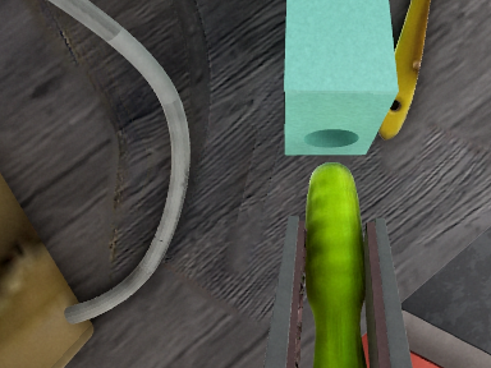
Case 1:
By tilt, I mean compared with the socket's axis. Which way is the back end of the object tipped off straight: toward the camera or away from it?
The back end is tipped toward the camera.
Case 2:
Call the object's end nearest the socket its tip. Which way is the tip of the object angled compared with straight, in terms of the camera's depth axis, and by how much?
Away from the camera, 14.8°
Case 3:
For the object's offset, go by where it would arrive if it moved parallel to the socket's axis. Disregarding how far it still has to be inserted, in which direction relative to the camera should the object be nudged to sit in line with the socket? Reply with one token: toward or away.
toward
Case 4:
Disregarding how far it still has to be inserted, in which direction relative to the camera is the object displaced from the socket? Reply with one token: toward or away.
away
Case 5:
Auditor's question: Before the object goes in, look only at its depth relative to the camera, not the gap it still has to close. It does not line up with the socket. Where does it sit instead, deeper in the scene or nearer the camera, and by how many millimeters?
Deeper in the scene, 3.0 mm
